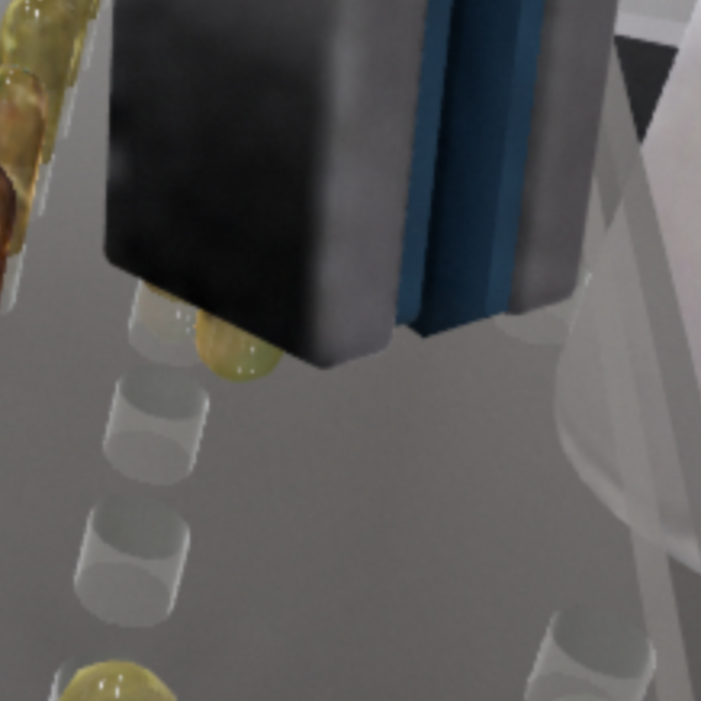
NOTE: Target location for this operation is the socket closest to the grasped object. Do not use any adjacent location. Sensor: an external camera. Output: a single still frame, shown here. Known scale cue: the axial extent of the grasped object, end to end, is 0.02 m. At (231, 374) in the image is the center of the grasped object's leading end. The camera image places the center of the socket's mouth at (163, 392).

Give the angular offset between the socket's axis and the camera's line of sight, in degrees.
57°
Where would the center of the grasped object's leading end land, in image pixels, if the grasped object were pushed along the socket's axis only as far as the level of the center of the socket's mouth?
(216, 432)
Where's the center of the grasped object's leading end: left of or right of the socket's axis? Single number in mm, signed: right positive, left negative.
+4.1
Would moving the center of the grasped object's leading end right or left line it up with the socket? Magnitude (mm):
left, 4.1 mm
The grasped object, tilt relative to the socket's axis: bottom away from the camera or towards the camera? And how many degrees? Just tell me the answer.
0°
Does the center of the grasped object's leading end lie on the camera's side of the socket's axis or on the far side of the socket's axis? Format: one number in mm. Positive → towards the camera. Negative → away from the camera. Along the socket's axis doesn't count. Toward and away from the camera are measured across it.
+3.0
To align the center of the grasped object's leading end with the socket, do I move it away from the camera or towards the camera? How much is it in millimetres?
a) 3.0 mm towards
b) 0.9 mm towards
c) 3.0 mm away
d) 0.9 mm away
c
